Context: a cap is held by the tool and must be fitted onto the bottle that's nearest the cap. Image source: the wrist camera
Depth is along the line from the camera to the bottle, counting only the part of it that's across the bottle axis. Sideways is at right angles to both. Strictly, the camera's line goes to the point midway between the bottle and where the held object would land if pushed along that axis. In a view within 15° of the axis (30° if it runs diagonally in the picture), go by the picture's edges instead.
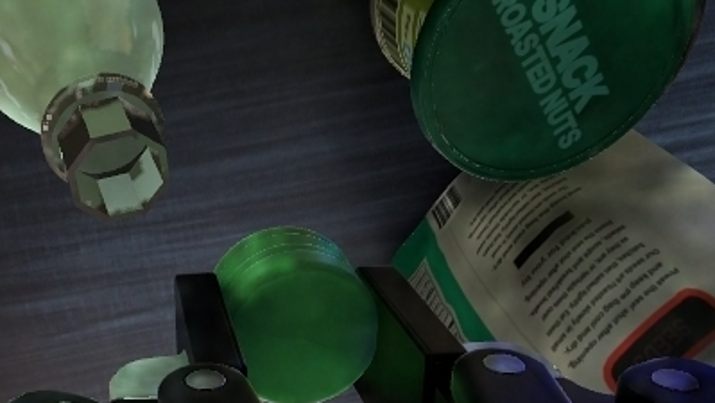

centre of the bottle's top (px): (119, 177)
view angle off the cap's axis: 26°
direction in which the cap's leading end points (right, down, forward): [-0.06, -0.35, 0.93]
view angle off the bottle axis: 31°
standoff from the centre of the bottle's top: 30.8 mm
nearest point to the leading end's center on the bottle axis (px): (154, 267)
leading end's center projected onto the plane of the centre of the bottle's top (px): (229, 202)
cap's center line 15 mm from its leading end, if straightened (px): (308, 347)
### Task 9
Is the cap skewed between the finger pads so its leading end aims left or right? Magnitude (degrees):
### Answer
left, 1°
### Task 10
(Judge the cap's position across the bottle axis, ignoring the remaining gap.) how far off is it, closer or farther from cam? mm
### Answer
farther, 16.4 mm
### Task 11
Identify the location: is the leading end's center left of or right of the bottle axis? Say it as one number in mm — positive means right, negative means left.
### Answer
+17.3
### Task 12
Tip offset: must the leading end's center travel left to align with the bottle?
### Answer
yes
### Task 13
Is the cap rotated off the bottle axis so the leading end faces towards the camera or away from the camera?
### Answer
away
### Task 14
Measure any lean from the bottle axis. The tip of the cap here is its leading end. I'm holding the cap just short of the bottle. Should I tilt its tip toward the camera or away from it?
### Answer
Toward the camera.
